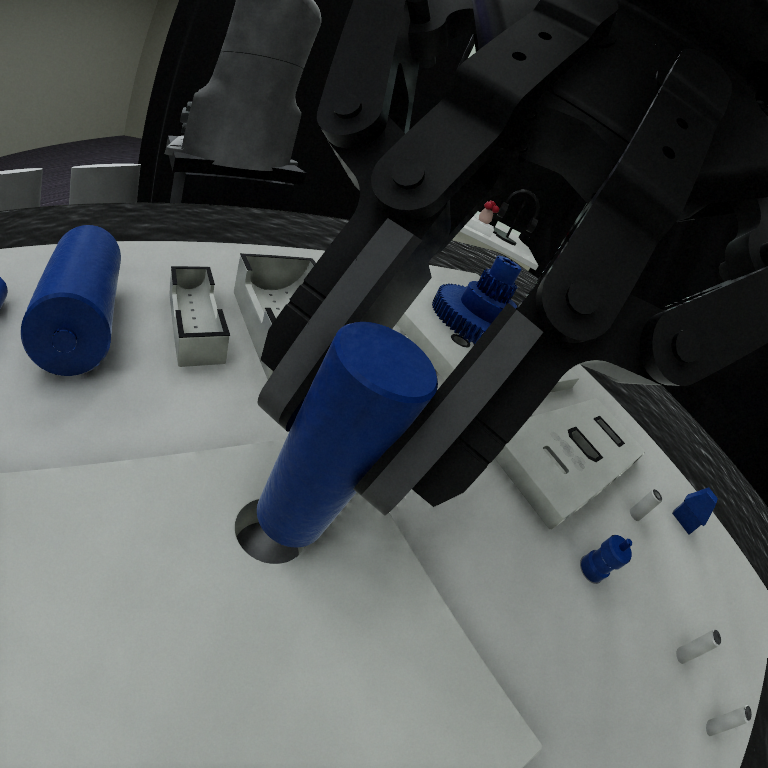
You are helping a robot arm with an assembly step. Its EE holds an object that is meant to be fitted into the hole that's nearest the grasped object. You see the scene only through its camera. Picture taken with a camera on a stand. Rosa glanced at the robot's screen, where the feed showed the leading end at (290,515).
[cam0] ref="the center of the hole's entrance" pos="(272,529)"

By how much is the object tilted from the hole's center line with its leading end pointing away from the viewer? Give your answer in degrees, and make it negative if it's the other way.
1

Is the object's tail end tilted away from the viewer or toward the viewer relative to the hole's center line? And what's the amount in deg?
1 deg toward

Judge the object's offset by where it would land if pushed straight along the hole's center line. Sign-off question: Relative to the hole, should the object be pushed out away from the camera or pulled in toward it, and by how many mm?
In toward the camera, 2.8 mm

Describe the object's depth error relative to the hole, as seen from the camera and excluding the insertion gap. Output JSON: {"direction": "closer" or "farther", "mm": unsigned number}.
{"direction": "farther", "mm": 2.8}

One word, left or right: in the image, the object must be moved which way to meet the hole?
left

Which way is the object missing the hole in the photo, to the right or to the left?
It's missing it to the right.

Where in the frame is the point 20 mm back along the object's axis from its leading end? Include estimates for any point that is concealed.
(319,469)

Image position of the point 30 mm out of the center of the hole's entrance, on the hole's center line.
(294,448)

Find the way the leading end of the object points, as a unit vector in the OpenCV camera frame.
[-0.45, 0.68, 0.58]

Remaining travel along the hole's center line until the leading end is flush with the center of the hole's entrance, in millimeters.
3.8 mm

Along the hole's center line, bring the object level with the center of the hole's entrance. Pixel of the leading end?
(288,523)
